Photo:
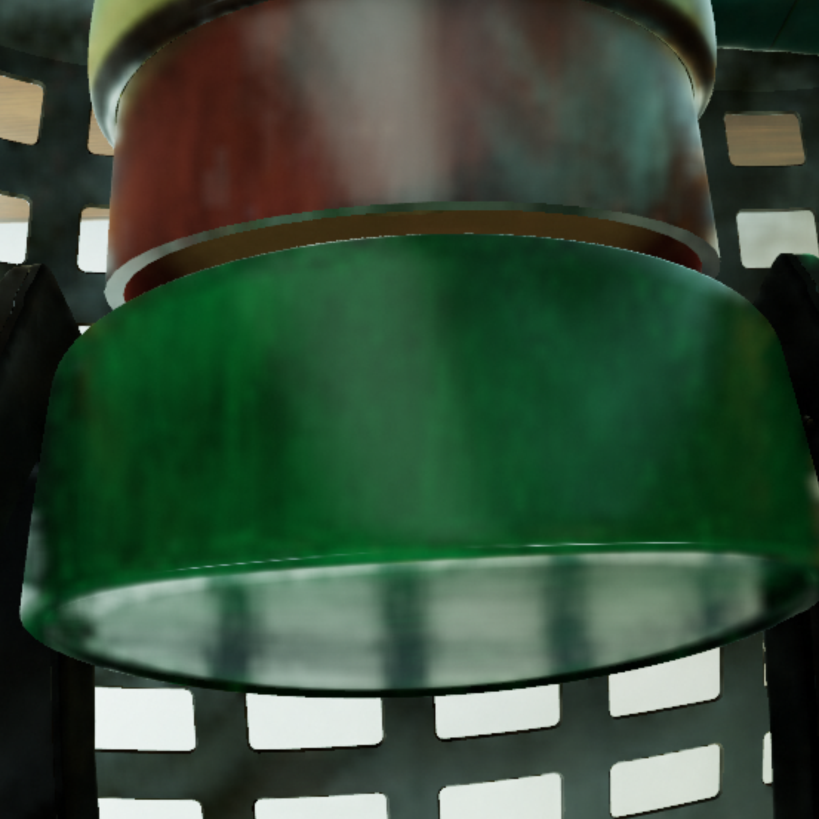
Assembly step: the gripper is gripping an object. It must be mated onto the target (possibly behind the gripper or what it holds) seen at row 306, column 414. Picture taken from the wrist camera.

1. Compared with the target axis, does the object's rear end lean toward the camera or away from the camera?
Toward

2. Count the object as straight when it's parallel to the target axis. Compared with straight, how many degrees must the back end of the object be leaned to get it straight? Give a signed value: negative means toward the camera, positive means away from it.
+17°

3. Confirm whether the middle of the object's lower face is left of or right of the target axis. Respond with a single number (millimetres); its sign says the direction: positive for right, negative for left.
0.0

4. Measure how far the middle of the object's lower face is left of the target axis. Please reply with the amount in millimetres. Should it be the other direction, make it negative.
0.0

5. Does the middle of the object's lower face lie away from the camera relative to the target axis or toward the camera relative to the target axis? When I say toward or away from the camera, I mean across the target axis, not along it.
Toward

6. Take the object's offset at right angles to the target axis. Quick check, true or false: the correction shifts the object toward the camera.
False
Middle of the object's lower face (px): [420, 439]
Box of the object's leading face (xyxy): [50, 231, 782, 539]
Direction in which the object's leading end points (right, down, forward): [-0.05, -0.79, 0.61]
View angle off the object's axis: 68°
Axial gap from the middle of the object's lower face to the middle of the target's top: 13.2 mm
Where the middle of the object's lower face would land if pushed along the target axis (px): [413, 300]
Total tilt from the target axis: 17°
